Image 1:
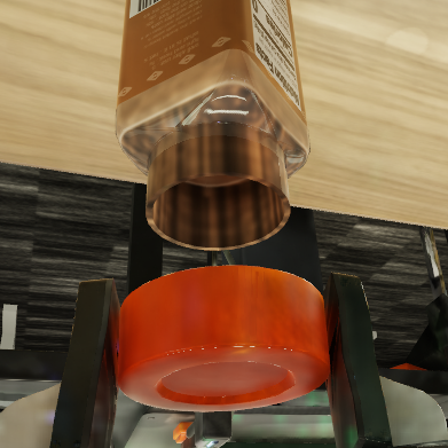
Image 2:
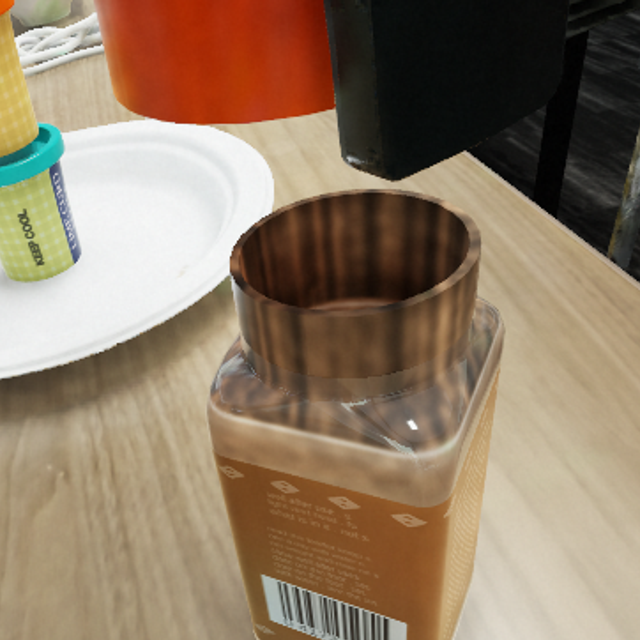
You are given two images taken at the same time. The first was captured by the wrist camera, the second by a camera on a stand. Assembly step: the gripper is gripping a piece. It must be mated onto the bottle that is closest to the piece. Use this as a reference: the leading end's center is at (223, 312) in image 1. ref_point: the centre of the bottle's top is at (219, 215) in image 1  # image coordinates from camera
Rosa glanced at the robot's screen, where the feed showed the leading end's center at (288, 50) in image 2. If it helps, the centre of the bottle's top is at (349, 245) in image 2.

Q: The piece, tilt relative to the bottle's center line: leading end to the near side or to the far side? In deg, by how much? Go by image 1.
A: 0 degrees
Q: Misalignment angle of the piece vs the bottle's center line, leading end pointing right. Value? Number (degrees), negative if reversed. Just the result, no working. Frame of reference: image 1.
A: 0
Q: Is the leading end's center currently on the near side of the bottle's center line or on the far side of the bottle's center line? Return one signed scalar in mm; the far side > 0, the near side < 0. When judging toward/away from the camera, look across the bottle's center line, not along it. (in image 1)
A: -8
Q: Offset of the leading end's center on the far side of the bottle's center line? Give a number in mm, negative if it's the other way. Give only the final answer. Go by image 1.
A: -8
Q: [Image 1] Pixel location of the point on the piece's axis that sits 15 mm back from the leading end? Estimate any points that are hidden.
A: (226, 379)
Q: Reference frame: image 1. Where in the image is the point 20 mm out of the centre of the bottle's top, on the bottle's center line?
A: (221, 285)
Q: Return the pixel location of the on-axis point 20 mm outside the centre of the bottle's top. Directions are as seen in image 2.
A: (344, 114)
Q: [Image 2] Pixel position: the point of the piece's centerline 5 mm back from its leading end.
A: (284, 5)
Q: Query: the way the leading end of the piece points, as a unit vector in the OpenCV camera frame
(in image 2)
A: [0.20, 0.72, 0.66]
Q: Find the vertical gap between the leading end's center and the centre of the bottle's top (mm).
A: 30 mm
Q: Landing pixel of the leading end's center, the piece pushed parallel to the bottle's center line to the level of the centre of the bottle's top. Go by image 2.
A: (305, 264)
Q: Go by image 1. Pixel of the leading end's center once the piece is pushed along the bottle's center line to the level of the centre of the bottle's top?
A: (219, 198)
